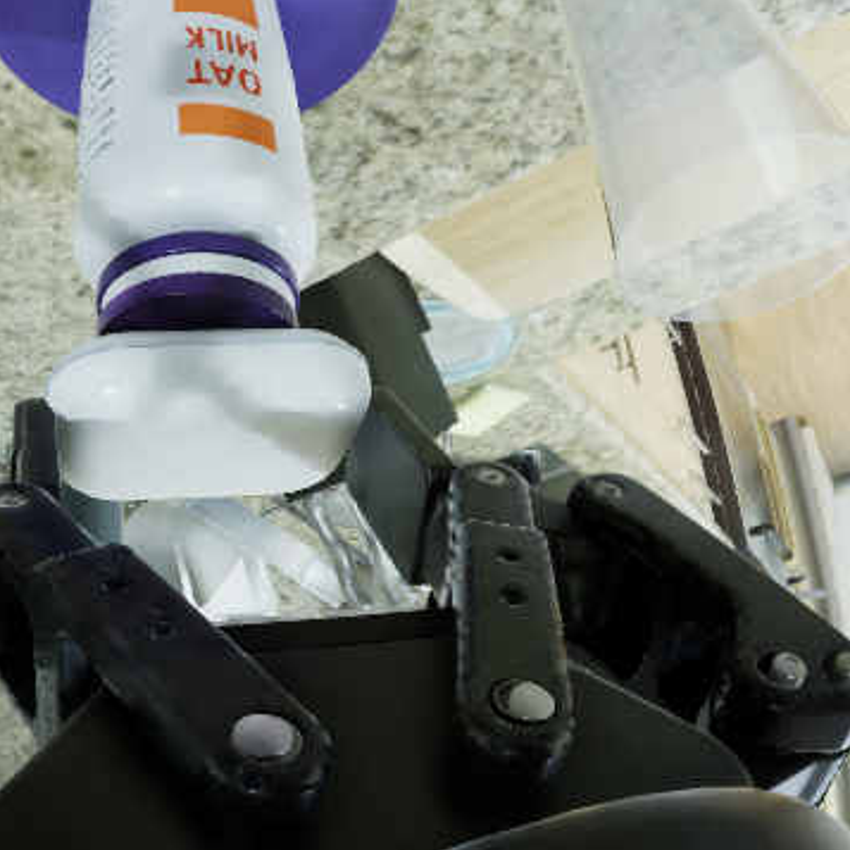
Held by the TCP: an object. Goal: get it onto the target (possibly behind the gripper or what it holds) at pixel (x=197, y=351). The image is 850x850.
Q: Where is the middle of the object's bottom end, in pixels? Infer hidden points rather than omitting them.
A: [200, 378]
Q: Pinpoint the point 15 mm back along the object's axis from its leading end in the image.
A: [209, 446]
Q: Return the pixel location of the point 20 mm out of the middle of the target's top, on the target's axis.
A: [200, 448]
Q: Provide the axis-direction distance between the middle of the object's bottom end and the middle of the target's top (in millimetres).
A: 3.0 mm
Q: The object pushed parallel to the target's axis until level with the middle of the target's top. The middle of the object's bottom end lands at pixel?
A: [200, 364]
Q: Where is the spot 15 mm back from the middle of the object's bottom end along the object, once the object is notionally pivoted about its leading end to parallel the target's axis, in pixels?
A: [202, 449]
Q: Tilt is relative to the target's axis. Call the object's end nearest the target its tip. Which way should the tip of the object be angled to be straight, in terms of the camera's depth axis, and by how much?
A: Toward the camera, 4°
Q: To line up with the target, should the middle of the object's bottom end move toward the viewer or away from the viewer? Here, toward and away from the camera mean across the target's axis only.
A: toward
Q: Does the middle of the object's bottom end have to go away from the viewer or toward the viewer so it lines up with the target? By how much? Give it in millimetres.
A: toward, 5.1 mm
